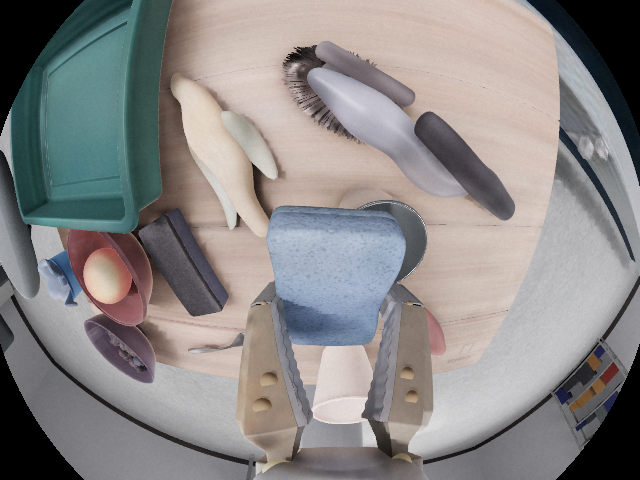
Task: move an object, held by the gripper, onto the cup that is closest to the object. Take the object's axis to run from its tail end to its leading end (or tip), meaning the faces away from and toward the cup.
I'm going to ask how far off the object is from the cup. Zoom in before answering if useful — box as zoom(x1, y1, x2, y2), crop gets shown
zoom(160, 170, 440, 450)
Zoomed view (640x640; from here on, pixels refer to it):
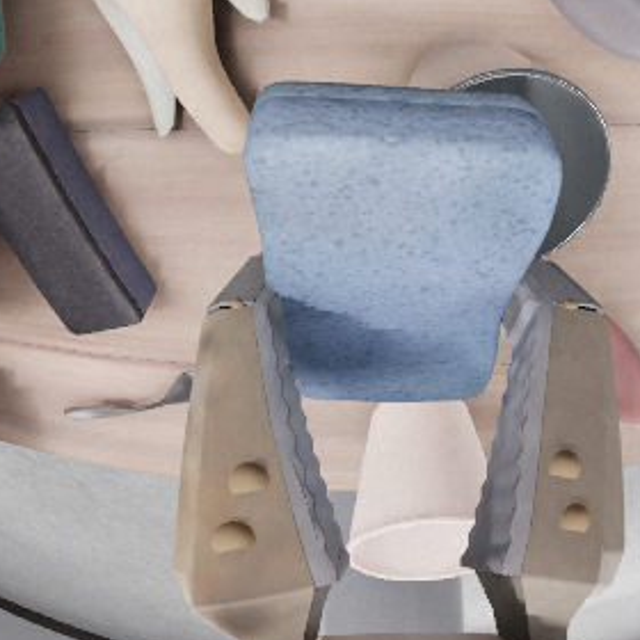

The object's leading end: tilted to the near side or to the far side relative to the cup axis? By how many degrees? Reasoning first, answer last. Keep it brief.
If it were straight, the object would be seen about 36° from end-on
It's seen about 51° from end-on
Its tail end leans 51 - 36 = 15° to the far side, so its leading end points to the near side
So: 15° to the near side

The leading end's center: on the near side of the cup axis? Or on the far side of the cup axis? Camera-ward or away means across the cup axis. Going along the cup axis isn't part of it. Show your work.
Leading end at [394, 256], cup at [509, 179]
Gap along the axis ≈ 16.3 mm
Pushed straight on, it lands at [392, 224]
Its miss has a component of 13.4 px to the far side
Scale that way ≈ 2.91 px/mm
Offset = 13.4 / 2.91 = 4.6 mm
So: far side

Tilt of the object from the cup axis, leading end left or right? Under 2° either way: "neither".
right

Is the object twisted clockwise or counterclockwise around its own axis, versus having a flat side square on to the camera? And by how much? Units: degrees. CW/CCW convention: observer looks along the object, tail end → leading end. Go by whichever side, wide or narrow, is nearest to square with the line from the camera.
3° clockwise
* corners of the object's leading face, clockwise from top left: [245, 79], [553, 80], [478, 353], [298, 354]
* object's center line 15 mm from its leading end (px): [395, 301]
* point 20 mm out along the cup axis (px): [526, 214]
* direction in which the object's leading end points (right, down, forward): [0.01, -0.65, 0.76]
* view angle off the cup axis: 31°
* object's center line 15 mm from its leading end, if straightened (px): [396, 291]
